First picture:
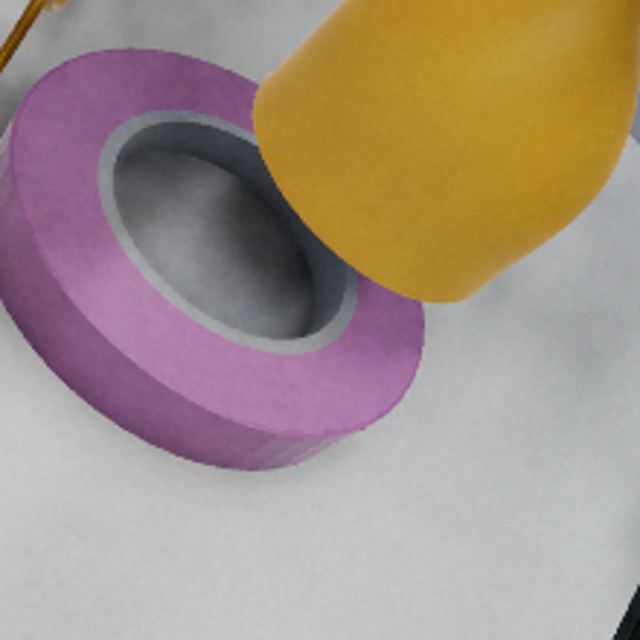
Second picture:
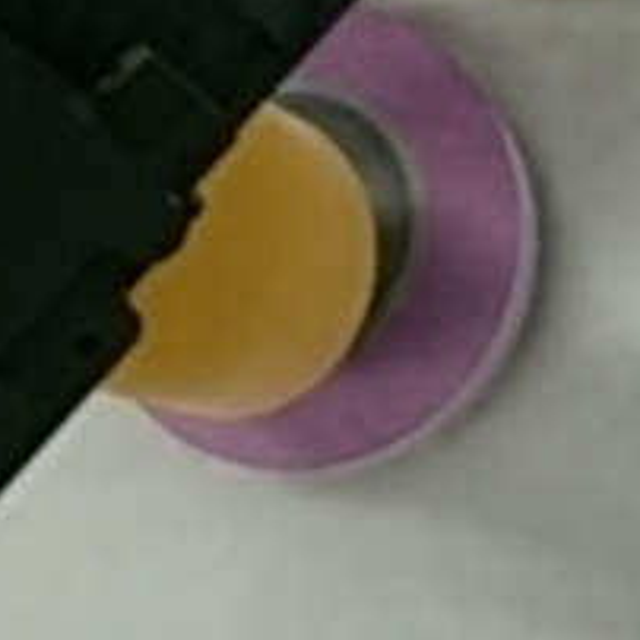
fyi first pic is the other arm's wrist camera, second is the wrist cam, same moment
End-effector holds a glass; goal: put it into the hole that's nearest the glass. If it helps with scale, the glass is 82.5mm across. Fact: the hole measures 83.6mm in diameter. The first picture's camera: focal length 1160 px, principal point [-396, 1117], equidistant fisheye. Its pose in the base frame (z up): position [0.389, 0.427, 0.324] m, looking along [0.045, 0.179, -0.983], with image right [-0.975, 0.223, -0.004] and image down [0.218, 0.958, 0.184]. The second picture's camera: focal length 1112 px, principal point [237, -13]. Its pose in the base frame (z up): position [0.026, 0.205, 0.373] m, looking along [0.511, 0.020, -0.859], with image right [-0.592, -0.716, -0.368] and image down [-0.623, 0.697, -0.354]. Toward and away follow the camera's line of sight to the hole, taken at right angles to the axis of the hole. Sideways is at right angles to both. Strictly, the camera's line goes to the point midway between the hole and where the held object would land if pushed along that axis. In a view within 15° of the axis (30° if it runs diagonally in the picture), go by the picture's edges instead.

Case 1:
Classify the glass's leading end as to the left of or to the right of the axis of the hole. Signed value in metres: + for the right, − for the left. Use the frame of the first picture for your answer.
0.018
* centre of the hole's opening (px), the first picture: [234, 225]
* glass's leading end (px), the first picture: [379, 178]
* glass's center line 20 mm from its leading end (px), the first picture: [416, 146]
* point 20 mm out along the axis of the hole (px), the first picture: [264, 195]
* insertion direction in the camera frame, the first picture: [0.00, -0.18, 0.98]
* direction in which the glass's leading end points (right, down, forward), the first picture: [0.02, -0.19, 0.98]
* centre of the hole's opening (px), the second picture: [283, 217]
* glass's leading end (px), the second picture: [228, 254]
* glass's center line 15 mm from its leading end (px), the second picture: [206, 245]
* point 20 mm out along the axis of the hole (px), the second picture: [261, 205]
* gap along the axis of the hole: 0.054 m
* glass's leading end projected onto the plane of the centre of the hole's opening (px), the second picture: [293, 280]
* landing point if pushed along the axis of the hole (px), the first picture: [289, 255]

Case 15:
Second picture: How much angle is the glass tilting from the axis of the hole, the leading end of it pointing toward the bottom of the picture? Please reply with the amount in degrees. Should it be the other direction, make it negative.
0
